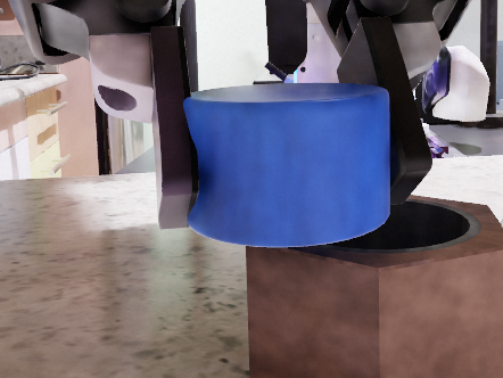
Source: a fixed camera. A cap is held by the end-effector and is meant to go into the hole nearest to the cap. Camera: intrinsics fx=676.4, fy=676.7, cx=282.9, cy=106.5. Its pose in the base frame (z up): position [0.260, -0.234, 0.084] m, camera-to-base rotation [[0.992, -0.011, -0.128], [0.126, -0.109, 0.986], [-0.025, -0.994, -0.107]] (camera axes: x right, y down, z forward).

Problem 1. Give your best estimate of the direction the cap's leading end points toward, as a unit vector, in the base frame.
[0.01, 0.01, -1.00]
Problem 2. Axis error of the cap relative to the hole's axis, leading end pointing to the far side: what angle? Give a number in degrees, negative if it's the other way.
1
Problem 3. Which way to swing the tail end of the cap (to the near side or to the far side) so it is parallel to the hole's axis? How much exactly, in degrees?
Far side, 1°
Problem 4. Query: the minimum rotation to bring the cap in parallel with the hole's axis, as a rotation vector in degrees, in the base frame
[-1, 0, 0]
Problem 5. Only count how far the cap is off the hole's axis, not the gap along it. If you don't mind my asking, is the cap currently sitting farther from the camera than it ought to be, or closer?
closer
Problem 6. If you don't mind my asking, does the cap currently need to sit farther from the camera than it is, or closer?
farther
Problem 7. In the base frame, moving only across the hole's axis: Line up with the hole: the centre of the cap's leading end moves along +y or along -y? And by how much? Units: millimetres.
+y, 24 mm
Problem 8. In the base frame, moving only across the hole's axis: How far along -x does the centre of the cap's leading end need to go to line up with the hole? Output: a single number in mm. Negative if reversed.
-18
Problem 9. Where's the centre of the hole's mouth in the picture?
(376, 221)
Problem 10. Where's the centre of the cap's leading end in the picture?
(287, 216)
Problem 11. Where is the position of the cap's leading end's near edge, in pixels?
(280, 250)
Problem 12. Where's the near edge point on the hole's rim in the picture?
(383, 249)
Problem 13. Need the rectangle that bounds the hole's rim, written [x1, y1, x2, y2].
[287, 199, 470, 249]
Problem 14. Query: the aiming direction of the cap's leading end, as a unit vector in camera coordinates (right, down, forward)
[0.03, 0.99, 0.12]
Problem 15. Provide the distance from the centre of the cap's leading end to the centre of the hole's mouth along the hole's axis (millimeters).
7 mm
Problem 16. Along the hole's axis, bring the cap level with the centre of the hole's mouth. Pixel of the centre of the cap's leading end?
(288, 251)
